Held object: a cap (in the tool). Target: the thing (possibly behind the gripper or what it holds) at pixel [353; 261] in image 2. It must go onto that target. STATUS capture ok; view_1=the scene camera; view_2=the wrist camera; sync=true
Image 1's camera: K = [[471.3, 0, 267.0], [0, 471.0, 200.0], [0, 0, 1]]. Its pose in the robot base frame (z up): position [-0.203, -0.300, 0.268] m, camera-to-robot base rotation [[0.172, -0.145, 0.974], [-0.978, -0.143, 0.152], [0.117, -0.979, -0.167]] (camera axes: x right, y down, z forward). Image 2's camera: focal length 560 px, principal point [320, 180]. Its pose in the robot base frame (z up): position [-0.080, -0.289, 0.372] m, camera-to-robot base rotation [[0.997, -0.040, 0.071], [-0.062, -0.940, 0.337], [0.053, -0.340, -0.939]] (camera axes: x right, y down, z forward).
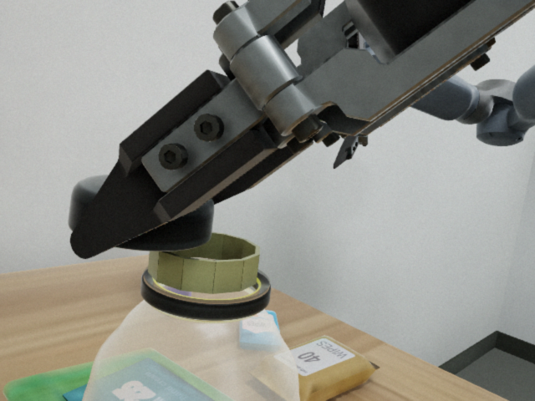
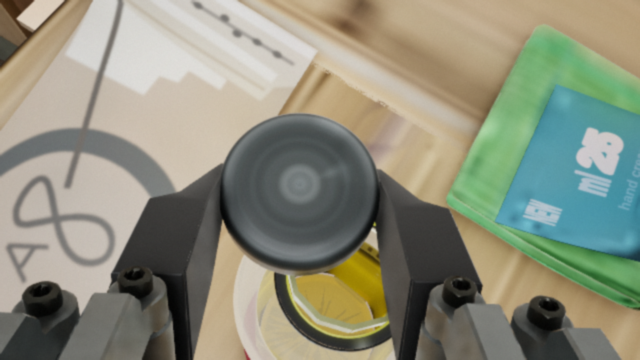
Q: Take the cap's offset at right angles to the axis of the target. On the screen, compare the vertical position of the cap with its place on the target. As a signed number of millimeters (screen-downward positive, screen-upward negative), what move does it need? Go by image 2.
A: +15.5 mm
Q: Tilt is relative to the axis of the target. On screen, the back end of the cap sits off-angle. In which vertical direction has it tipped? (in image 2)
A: Down
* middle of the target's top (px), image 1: [206, 244]
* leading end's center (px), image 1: [142, 229]
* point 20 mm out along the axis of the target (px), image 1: [213, 183]
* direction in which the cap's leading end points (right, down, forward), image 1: [-0.16, 0.97, 0.18]
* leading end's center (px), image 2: [299, 198]
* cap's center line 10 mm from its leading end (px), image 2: [299, 187]
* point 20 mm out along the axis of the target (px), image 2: [362, 243]
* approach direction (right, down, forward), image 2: [-0.05, 0.34, 0.94]
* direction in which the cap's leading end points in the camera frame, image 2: [-0.05, 0.29, 0.96]
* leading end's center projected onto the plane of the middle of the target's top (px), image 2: [299, 204]
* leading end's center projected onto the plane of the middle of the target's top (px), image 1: [140, 246]
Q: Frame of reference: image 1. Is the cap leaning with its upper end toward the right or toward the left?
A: Its upper end is leaning toward the right.
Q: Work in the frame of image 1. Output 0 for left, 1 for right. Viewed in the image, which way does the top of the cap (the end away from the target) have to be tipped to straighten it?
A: 0
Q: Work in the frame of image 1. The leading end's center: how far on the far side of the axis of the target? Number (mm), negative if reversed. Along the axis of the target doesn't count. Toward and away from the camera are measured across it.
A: -7.2
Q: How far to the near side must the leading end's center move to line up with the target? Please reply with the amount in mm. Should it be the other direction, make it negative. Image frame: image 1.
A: -7.2
